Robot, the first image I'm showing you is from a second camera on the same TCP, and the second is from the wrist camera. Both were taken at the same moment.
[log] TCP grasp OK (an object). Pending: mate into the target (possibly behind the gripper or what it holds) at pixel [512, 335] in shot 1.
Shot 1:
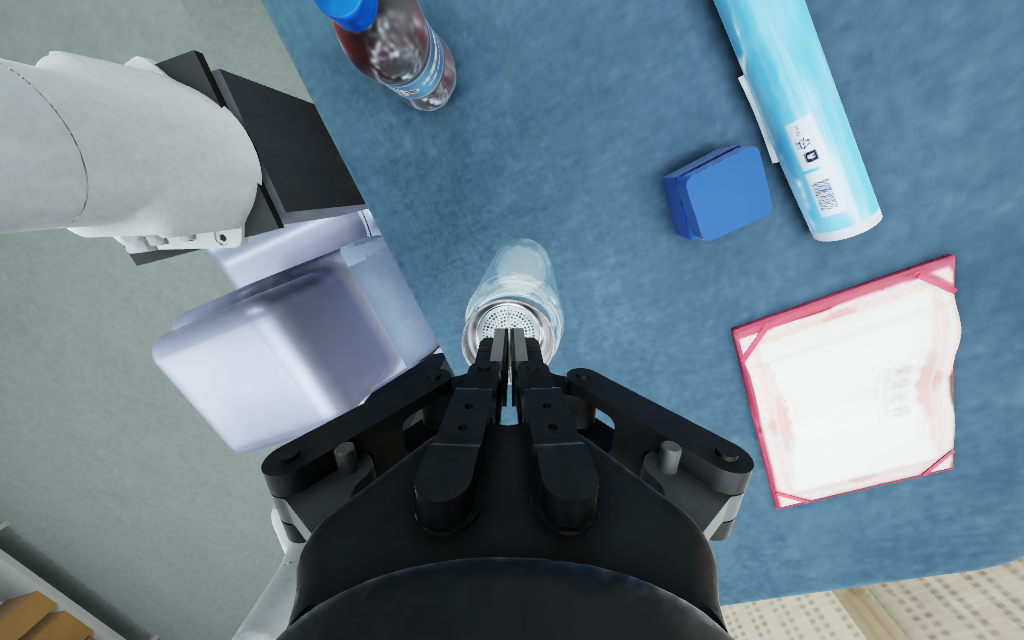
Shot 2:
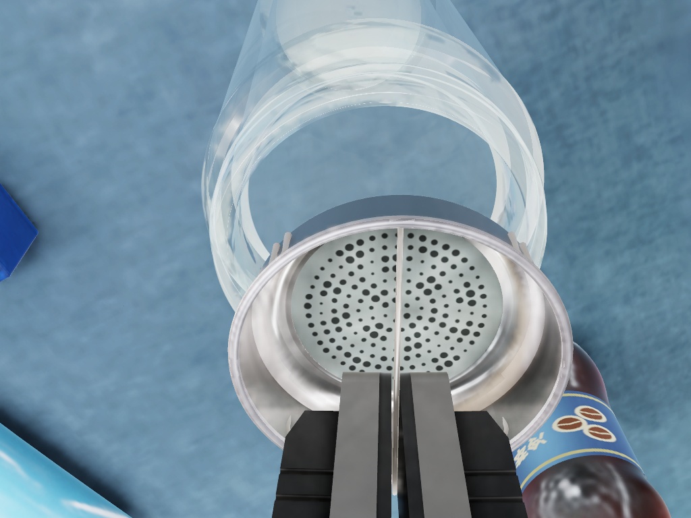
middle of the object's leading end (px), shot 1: (508, 333)
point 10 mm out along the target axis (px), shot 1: (511, 342)
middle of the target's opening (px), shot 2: (380, 250)
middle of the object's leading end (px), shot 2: (395, 310)
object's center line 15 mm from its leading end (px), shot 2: (398, 368)
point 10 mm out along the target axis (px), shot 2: (384, 281)
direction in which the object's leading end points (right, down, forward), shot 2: [0.03, -0.53, 0.85]
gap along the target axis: 9.8 mm
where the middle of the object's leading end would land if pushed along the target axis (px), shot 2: (390, 278)
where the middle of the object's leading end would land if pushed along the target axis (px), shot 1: (509, 327)
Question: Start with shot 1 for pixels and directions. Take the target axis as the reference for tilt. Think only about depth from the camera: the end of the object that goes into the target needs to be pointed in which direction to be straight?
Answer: Toward the camera
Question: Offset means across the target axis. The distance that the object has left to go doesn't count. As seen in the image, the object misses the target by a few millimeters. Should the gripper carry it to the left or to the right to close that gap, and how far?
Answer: To the right, 2.7 mm
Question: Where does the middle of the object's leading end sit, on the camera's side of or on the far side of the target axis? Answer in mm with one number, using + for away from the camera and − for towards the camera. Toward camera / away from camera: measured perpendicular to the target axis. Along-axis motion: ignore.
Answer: -5.5
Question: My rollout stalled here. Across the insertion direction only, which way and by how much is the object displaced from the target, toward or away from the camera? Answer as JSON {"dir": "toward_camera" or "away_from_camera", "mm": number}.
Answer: {"dir": "toward_camera", "mm": 5.5}
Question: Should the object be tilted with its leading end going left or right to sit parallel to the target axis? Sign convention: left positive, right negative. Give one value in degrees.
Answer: -3
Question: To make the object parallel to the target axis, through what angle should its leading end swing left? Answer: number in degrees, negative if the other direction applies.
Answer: -3
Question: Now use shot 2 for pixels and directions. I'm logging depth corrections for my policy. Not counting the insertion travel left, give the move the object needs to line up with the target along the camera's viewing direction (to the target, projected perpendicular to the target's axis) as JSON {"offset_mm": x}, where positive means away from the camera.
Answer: {"offset_mm": -6.1}
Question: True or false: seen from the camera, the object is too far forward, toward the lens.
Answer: False
